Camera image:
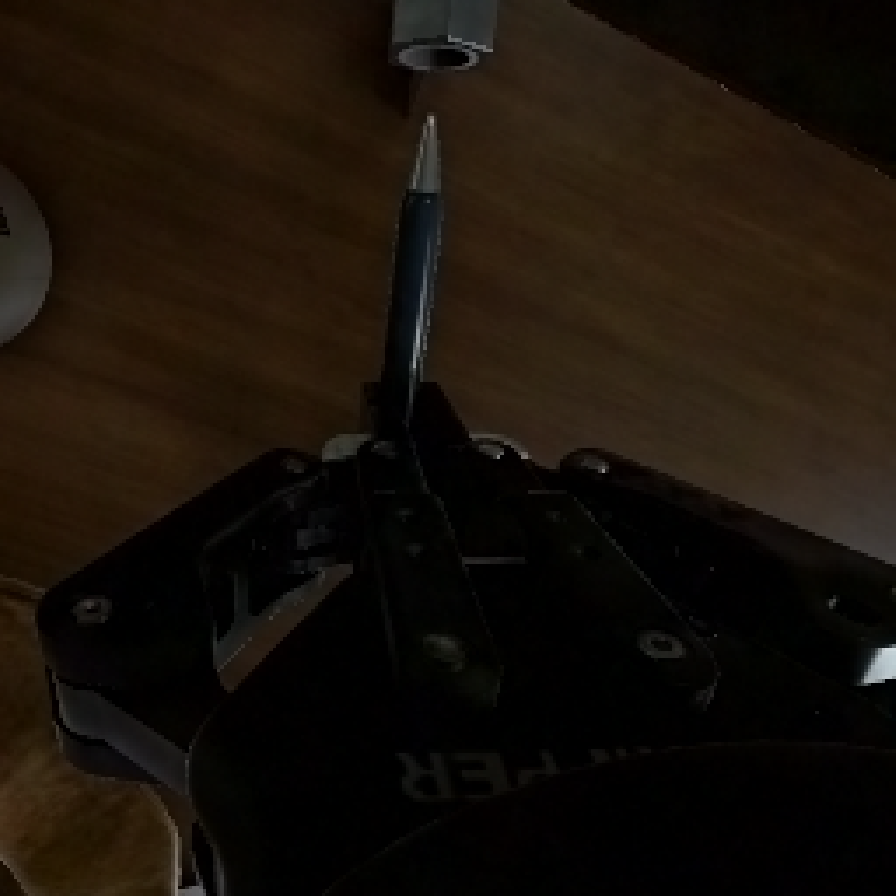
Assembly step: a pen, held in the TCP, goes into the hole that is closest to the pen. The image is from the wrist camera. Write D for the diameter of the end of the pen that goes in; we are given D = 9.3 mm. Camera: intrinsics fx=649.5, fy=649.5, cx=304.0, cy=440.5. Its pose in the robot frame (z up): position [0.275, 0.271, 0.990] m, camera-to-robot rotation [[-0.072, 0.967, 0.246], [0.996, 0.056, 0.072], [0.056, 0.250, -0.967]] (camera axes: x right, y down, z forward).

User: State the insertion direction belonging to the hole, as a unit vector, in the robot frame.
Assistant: [-1.00, 0.00, 0.00]
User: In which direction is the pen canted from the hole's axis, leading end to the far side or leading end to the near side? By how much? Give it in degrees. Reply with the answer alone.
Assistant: Near side, 14.5°
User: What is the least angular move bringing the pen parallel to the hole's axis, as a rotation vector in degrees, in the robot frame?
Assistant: [0, -14, -3]
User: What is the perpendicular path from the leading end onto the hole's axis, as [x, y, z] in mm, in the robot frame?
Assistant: [0.0, -0.3, 1.6]
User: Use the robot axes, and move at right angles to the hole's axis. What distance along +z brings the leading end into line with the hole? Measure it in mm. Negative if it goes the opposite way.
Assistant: 1.6
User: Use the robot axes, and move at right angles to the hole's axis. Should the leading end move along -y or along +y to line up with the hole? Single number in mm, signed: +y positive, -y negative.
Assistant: -0.3
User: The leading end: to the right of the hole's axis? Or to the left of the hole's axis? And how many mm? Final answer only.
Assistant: 0.0 mm
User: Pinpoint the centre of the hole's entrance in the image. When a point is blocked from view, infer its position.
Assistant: (437, 58)
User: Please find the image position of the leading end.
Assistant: (432, 111)
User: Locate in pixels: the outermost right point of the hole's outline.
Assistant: (470, 59)
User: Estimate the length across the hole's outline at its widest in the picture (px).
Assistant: 65 px
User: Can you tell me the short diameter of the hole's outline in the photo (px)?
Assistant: 22 px
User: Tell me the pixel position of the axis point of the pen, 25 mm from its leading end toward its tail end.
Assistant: (418, 236)
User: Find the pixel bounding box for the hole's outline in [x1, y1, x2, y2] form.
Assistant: [405, 47, 470, 69]
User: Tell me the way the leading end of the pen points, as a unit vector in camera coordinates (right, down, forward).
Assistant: [0.03, -0.88, -0.48]
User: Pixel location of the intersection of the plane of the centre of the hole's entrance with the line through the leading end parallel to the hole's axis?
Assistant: (437, 61)
